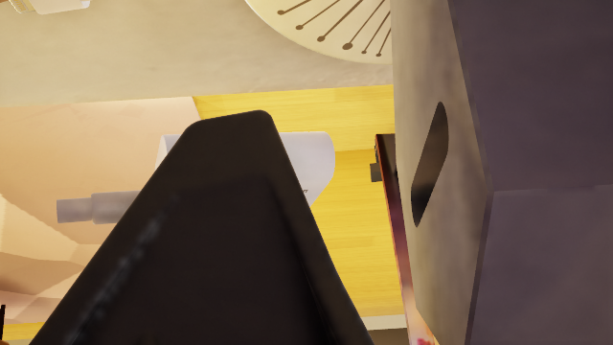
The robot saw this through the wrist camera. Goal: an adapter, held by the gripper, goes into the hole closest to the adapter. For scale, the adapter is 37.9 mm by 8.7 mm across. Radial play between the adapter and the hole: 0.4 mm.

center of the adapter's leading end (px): (298, 195)
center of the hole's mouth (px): (426, 172)
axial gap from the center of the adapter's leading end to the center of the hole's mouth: 23.6 mm
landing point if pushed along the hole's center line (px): (425, 188)
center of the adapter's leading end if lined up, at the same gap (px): (297, 180)
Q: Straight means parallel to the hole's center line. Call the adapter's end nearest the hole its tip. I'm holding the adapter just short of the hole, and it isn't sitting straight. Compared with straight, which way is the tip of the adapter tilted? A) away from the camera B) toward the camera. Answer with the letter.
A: A
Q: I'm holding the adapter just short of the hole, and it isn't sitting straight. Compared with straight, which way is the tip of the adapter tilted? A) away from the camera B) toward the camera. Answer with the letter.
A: A
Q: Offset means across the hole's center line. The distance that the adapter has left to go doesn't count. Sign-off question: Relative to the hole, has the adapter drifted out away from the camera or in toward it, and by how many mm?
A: Out away from the camera, 1.9 mm
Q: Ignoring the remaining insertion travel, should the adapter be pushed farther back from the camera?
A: No.
